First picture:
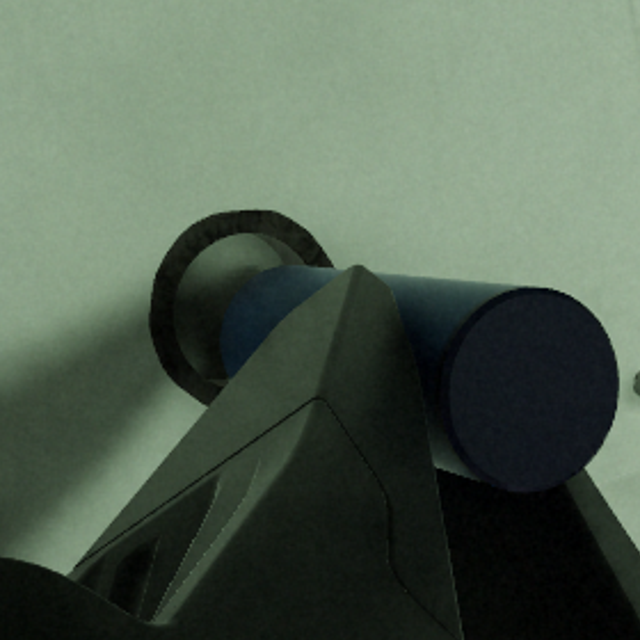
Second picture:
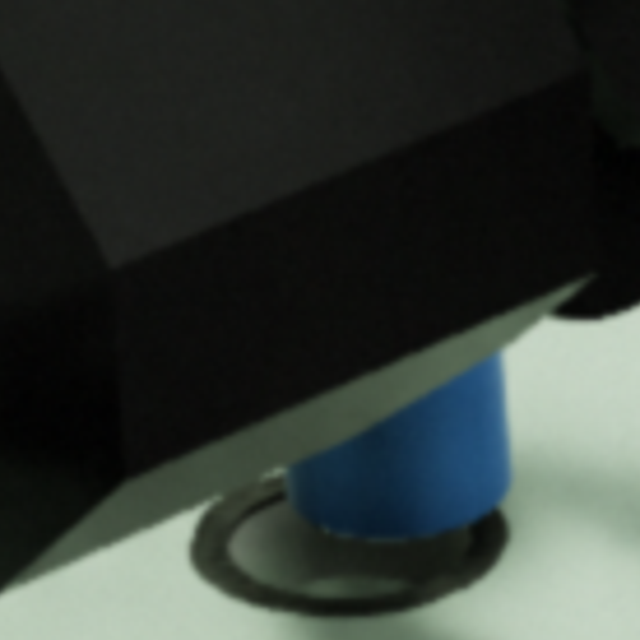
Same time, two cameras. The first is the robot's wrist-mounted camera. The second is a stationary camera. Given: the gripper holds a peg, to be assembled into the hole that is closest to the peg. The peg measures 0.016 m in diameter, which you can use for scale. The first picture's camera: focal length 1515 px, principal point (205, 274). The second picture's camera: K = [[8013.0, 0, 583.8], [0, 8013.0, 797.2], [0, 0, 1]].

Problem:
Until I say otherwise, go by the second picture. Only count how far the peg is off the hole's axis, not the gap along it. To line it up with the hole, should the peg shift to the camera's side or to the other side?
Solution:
the camera's side
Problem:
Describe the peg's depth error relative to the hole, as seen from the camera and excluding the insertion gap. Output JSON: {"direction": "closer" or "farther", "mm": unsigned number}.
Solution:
{"direction": "farther", "mm": 3.0}
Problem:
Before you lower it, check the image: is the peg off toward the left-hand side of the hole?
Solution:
No
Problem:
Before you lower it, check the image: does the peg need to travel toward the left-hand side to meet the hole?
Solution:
Yes
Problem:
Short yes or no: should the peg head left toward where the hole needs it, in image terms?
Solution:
Yes
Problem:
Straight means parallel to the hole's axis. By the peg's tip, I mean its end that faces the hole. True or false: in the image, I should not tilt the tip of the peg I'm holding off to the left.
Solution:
False
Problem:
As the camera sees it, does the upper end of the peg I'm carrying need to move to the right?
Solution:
Yes
